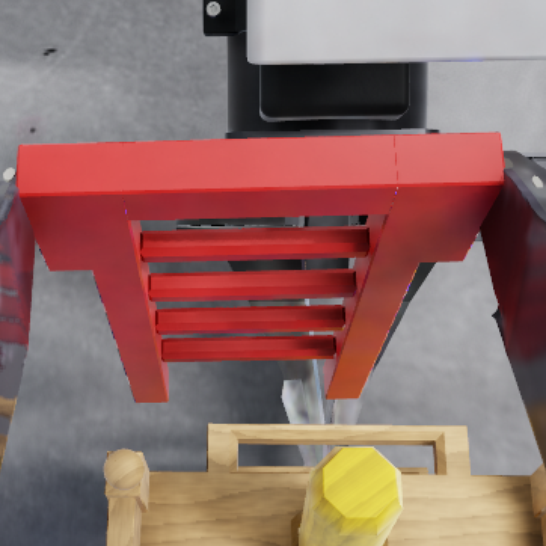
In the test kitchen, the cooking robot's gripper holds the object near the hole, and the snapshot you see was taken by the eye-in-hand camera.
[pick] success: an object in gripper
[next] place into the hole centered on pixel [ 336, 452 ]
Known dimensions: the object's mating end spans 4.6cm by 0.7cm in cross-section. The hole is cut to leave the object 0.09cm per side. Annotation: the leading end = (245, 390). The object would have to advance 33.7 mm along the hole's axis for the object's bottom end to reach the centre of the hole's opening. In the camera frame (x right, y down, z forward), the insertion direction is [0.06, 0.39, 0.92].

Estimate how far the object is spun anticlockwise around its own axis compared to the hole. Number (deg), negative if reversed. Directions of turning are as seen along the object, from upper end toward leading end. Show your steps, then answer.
Across its leading end, its midline runs from (142, 392) to (350, 388)
Matched to the hole, that would run from (142, 389) to (350, 392)
So it's rolled about 2° anticlockwise
Answer: 2
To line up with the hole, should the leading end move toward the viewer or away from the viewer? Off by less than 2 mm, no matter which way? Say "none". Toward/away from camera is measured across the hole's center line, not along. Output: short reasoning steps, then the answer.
Leading end at (245, 390), hole at (336, 452)
Gap along the axis ≈ 33.7 mm
Pushed straight in, it lands at (247, 437)
Its miss has a component of 5.1 px away from the viewer
Scale that way ≈ 4.04 px/mm
Offset = 5.1 / 4.04 = 1.3 mm
Answer: none
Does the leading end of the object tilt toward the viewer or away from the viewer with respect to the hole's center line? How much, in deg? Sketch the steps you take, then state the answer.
Leading end at (245, 390)
50 mm back along its center line: (250, 309)
If it were straight, that would be at (242, 291)
The difference has a component of 16.8 px toward the viewer
At about 5.52 px/mm, that's 16.8 / 5.52 = 3.0 mm
Its upper end leans asin(3.0 / 50) = 3° that way, so its leading end points away from the viewer
Answer: away, 3 degrees
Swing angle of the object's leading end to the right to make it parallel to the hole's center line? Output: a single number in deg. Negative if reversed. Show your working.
Leading end at (245, 390)
50 mm back along its center line: (250, 309)
If it were straight, that would be at (242, 291)
The difference has a component of 10.0 px to the right
At about 6.03 px/mm, that's 10.0 / 6.03 = 1.7 mm
Its upper end leans asin(1.7 / 50) = 2° that way, so its leading end points to the left
Answer: 2
